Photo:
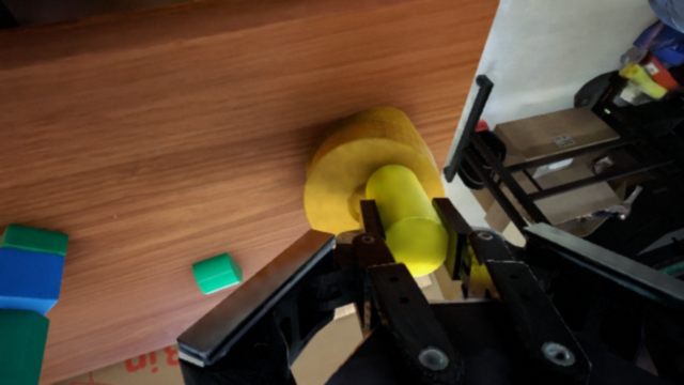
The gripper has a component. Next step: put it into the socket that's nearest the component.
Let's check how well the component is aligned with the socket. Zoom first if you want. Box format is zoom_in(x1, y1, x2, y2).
zoom_in(290, 80, 500, 290)
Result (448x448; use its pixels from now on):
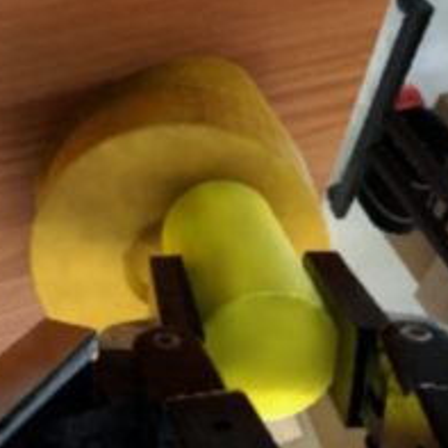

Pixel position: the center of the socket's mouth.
(177, 266)

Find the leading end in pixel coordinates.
(218, 232)

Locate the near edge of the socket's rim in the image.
(173, 216)

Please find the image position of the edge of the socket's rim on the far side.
(181, 312)

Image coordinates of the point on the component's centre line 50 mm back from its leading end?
(253, 336)

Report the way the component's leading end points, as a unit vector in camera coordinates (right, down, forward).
[-0.02, -0.43, 0.90]

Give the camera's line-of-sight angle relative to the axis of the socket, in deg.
31.5°

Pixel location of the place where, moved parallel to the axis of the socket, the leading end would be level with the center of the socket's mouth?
(217, 227)

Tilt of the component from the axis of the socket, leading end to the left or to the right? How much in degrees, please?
Left, 5.4°

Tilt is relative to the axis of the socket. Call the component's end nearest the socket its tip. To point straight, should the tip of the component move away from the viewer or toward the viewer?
toward

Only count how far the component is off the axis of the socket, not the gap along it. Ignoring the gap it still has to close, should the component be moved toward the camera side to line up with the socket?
No

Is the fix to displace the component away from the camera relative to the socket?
Yes
